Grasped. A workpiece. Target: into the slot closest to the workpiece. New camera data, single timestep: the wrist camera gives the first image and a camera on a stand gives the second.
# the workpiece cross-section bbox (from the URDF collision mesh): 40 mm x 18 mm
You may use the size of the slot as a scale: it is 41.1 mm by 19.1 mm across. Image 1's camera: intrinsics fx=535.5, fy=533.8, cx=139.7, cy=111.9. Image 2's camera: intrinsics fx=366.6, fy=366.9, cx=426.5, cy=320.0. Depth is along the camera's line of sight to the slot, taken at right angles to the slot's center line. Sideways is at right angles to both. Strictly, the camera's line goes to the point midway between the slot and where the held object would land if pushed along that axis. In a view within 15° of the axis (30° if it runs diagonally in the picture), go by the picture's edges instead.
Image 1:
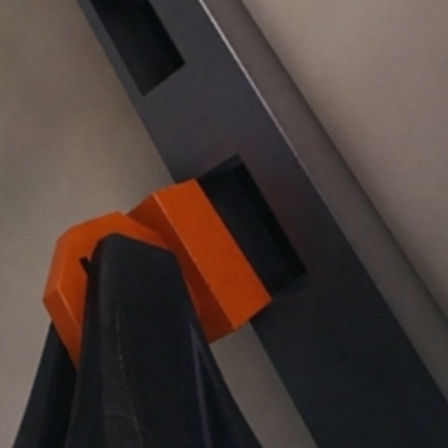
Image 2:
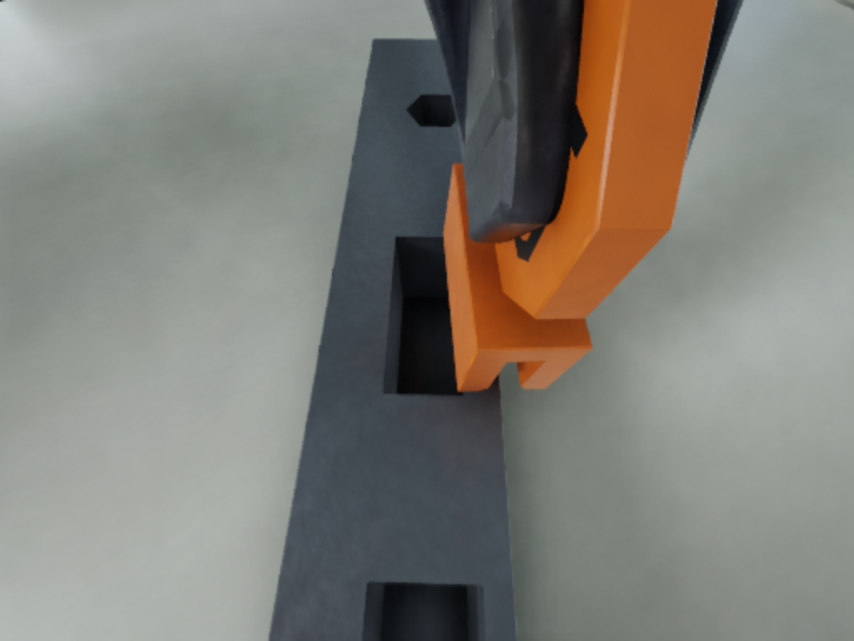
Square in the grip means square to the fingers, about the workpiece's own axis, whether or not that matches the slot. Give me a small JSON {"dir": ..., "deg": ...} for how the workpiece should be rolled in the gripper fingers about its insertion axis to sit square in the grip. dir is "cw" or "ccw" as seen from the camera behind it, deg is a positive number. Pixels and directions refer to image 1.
{"dir": "cw", "deg": 2.6}
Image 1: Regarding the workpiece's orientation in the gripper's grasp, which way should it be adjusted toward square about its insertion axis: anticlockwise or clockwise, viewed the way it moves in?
Clockwise
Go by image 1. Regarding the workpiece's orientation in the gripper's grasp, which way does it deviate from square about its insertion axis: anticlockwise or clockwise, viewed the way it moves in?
Anticlockwise
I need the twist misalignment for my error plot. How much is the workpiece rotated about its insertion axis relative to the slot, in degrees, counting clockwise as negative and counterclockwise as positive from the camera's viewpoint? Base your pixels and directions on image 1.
4.4°
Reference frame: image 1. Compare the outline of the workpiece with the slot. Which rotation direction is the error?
Counterclockwise
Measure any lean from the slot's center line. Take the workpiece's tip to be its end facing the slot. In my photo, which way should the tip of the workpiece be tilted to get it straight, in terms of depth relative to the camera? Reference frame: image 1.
Away from the camera
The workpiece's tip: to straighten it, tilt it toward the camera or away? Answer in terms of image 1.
Away, by 3.5°.
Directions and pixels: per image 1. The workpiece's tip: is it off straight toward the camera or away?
Toward, by 3.5°.
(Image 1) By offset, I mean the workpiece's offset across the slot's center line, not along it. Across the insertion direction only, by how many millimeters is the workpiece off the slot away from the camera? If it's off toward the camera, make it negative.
+13.0 mm
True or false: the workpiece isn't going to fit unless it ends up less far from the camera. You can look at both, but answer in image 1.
True
